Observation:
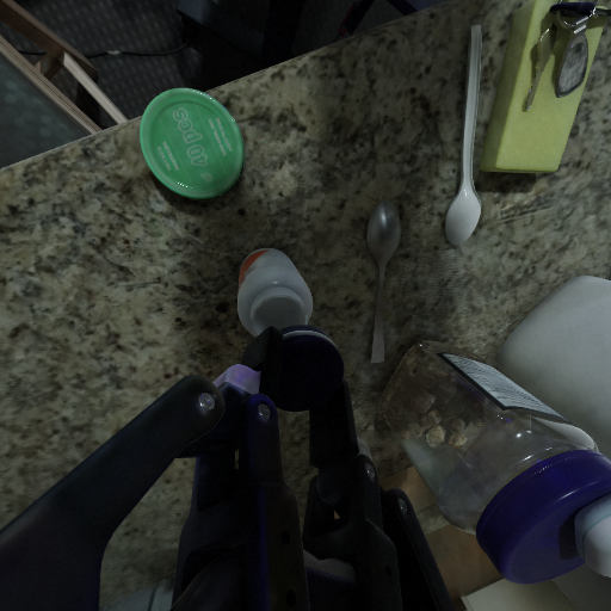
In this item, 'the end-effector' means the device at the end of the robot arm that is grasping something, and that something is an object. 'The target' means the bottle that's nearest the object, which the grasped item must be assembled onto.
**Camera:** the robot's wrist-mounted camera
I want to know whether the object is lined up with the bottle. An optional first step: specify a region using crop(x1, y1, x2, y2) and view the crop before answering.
crop(210, 260, 360, 410)
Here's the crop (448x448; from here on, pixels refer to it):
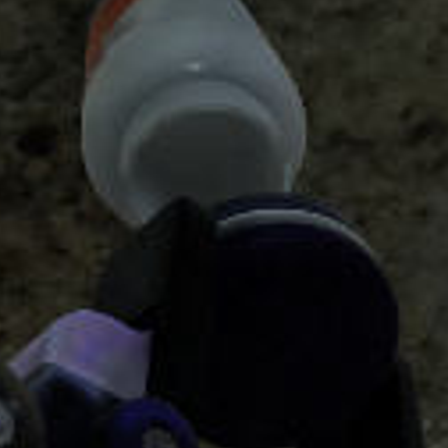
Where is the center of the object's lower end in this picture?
[260, 299]
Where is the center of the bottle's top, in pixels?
[208, 183]
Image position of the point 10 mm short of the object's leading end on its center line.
[271, 335]
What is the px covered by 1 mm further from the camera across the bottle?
4.5
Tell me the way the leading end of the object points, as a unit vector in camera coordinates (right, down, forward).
[-0.20, -0.38, 0.91]
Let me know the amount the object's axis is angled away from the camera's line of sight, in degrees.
35 degrees
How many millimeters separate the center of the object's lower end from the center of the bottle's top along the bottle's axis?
34.4 mm
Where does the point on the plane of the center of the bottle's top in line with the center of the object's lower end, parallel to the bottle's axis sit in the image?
[231, 205]
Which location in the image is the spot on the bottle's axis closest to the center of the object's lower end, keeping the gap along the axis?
[232, 273]
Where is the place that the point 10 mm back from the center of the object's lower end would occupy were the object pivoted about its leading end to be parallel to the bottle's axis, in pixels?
[271, 335]
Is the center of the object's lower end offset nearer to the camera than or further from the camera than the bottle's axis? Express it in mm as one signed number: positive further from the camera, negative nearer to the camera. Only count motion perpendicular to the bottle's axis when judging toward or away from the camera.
+6.4
